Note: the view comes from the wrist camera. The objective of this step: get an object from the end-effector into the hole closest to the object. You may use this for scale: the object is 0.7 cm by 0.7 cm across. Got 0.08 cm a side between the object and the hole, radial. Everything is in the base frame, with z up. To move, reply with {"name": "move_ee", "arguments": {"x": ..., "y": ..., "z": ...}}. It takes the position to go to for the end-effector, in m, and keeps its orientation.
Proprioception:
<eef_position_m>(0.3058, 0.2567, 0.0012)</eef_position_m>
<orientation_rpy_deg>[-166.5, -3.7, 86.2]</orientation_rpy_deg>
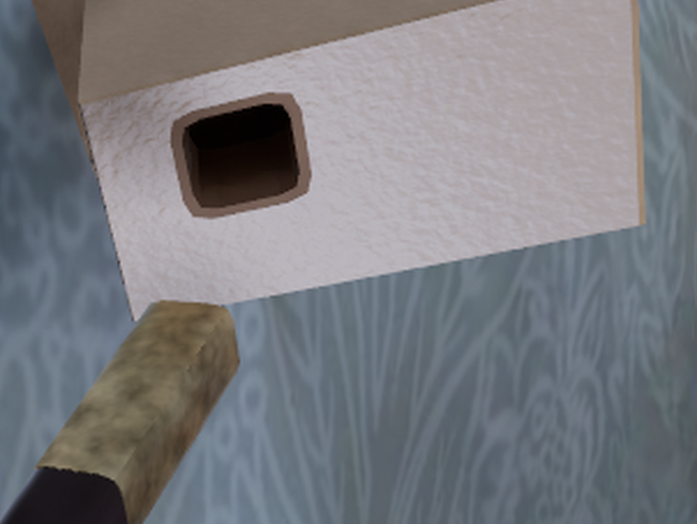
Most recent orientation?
[-166.5, -3.7, 86.2]
